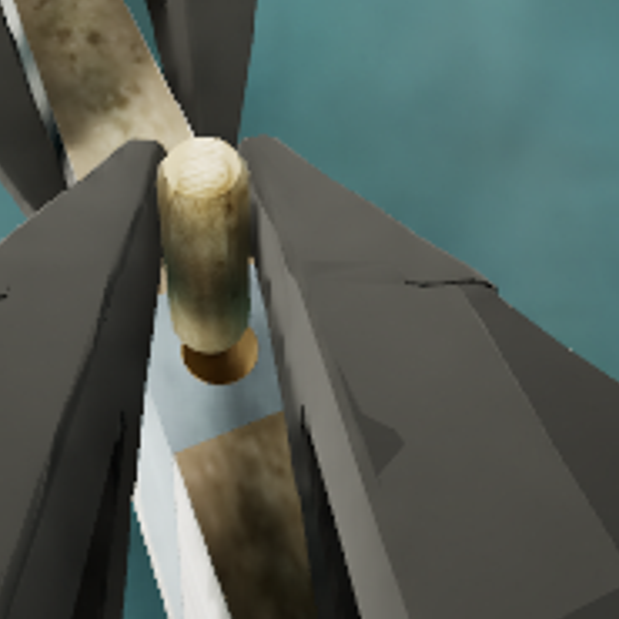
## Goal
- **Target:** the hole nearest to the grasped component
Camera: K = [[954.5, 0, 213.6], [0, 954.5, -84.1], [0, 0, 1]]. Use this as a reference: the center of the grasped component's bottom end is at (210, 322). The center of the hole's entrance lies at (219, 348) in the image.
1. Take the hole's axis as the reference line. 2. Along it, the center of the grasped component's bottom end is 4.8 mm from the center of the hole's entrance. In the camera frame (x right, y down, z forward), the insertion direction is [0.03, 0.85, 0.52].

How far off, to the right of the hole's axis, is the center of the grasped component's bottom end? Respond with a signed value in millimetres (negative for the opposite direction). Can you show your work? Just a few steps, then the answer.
Lower end at (210, 322), hole at (219, 348)
Gap along the axis ≈ 4.8 mm
Pushed straight in, it lands at (211, 351)
Its miss has a component of 8.0 px to the left
Scale that way ≈ 9.68 px/mm
Offset = 8.0 / 9.68 = 0.8 mm
=> -0.8
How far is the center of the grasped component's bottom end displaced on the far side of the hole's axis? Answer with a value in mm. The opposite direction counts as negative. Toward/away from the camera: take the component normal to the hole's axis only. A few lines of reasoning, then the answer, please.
Lower end at (210, 322), hole at (219, 348)
Gap along the axis ≈ 4.8 mm
Pushed straight in, it lands at (211, 351)
Its miss has a component of 3.0 px nearer to the camera
Scale that way ≈ 8.79 px/mm
Offset = 3.0 / 8.79 = 0.3 mm
=> -0.3
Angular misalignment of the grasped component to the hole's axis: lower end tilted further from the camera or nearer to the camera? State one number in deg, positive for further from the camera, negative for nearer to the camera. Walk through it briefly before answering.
If it were straight, the grasped component would be seen about 36° from end-on
It's seen about 29° from end-on
Its upper end leans 36 - 29 = 7° nearer to the camera, so its lower end points further from the camera
=> 7
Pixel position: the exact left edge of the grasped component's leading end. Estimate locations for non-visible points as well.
(171, 324)
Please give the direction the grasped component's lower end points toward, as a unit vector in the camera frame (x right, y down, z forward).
[0.03, 0.79, 0.61]
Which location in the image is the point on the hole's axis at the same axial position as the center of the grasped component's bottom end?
(218, 318)
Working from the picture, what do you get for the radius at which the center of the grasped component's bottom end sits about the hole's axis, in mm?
0.9
